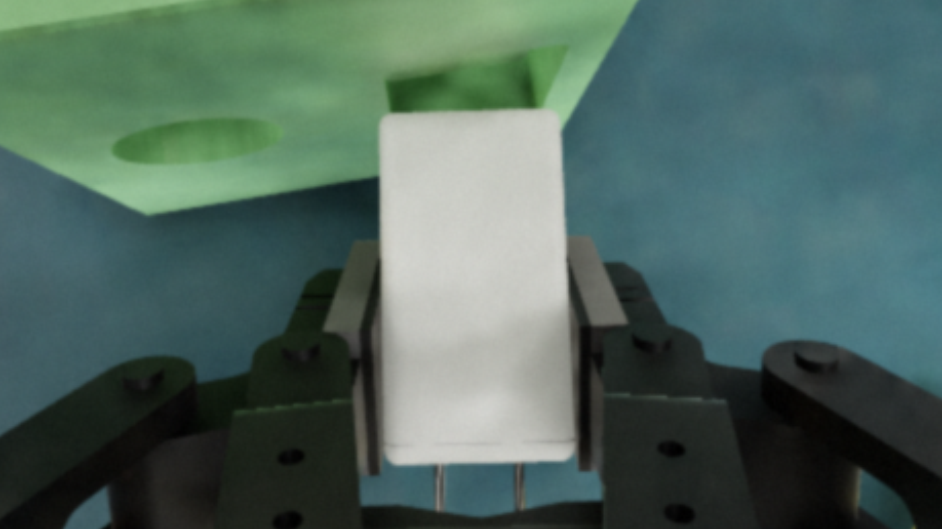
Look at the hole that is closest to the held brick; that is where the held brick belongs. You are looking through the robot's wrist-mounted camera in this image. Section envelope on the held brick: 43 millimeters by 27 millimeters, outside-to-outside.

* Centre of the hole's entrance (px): (471, 98)
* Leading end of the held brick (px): (468, 130)
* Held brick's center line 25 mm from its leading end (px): (473, 279)
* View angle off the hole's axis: 75°
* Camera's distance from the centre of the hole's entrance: 15.6 cm
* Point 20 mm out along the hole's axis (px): (492, 211)
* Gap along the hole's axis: 6 mm
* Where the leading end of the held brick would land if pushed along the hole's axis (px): (462, 97)
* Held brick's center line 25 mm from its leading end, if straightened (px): (495, 276)

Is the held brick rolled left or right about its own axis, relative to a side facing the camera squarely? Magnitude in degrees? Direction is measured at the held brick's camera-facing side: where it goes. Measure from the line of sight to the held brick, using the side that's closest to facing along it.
0°

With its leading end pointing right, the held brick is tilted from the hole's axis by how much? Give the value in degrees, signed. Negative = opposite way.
9

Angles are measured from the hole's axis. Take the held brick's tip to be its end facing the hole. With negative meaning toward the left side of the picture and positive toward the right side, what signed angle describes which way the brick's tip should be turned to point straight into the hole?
-9°

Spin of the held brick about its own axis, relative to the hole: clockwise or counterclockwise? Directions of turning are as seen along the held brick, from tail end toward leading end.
Counterclockwise

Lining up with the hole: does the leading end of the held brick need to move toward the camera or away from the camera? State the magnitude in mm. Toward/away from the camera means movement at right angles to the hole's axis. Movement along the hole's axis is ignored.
2 mm away

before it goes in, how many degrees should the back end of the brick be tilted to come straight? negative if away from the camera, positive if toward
+4°
